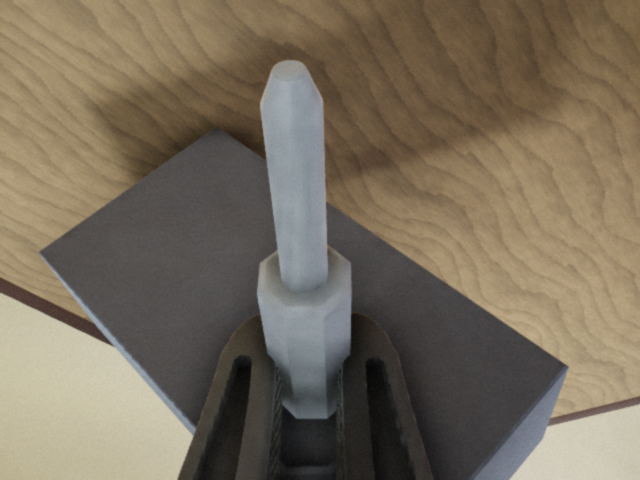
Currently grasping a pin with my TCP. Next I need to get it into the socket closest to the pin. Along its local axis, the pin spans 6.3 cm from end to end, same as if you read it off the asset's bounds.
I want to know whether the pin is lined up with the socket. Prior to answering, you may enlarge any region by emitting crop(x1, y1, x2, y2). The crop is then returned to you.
crop(80, 110, 450, 480)
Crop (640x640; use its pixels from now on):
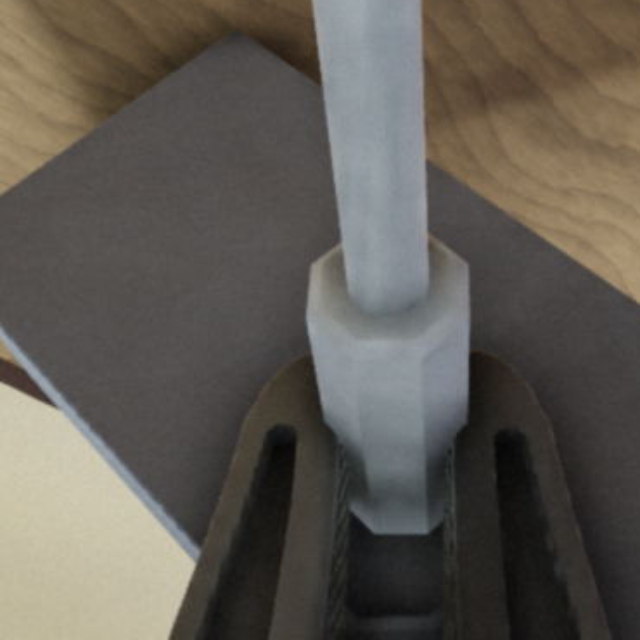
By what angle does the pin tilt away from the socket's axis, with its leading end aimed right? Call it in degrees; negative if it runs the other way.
-6
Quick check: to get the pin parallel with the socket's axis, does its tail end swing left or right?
left
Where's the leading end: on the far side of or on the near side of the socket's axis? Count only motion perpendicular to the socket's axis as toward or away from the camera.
far side
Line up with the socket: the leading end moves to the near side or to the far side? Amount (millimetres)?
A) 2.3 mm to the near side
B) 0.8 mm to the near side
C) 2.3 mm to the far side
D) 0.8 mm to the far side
A
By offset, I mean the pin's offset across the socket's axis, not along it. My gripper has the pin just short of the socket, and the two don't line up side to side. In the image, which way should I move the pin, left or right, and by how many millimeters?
Left, 2.4 mm
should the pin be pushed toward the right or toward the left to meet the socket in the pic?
toward the left
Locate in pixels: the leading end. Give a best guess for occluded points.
(403, 479)
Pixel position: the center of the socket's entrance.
(395, 531)
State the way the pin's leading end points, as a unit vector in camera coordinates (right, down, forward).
[0.03, 0.63, 0.77]
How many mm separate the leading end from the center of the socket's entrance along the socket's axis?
5.4 mm
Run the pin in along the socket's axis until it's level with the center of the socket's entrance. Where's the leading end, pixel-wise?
(410, 502)
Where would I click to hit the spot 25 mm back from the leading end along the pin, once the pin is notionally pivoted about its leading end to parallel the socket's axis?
(357, 340)
